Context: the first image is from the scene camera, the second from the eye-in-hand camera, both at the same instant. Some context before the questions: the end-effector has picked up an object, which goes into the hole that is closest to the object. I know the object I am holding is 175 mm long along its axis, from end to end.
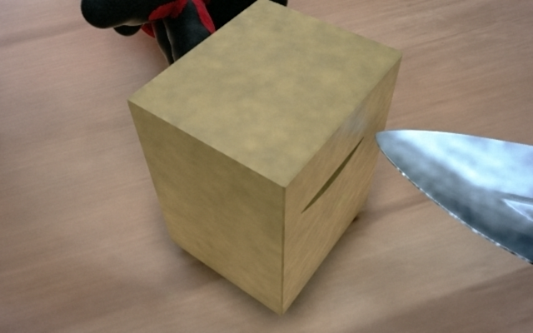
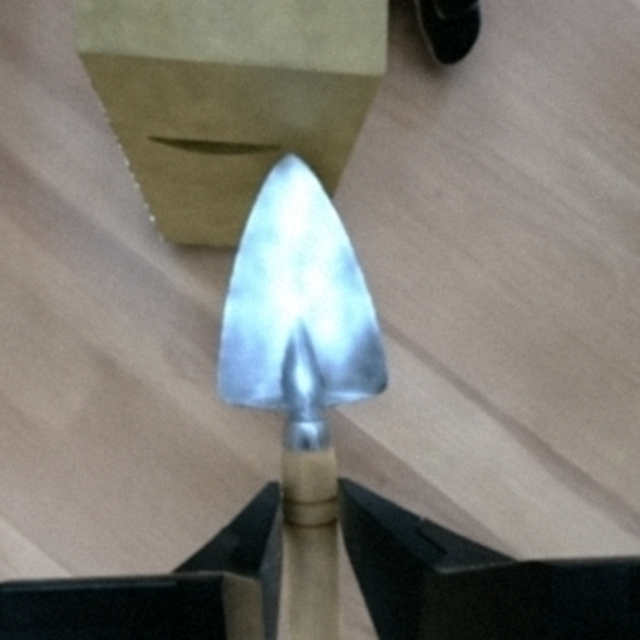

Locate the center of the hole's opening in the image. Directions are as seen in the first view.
(333, 177)

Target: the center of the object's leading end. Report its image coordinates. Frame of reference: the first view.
(375, 134)

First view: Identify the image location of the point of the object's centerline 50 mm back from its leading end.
(519, 201)

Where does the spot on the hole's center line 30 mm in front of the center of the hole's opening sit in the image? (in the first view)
(417, 221)

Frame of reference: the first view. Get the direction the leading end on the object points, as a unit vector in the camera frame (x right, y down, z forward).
[-0.86, -0.44, 0.27]

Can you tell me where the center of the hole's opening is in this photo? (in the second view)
(215, 148)

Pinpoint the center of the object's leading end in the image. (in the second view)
(289, 154)

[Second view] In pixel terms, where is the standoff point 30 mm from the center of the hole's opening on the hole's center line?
(212, 247)

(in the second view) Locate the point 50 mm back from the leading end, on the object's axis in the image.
(298, 328)

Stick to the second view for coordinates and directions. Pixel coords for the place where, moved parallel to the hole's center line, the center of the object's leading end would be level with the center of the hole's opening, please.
(290, 143)

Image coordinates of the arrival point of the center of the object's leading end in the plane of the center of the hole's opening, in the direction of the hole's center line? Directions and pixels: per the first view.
(367, 130)

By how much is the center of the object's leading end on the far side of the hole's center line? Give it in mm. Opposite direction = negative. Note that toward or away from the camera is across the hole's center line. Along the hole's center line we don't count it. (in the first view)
11

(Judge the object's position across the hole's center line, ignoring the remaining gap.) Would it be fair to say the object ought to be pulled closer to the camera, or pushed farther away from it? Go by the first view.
pulled

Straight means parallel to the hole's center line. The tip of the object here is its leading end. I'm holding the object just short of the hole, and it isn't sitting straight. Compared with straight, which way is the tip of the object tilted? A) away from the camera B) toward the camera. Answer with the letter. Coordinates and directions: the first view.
B

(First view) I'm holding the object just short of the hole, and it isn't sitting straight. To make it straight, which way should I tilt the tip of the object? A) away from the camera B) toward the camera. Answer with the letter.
A

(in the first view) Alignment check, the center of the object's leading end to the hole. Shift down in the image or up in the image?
down
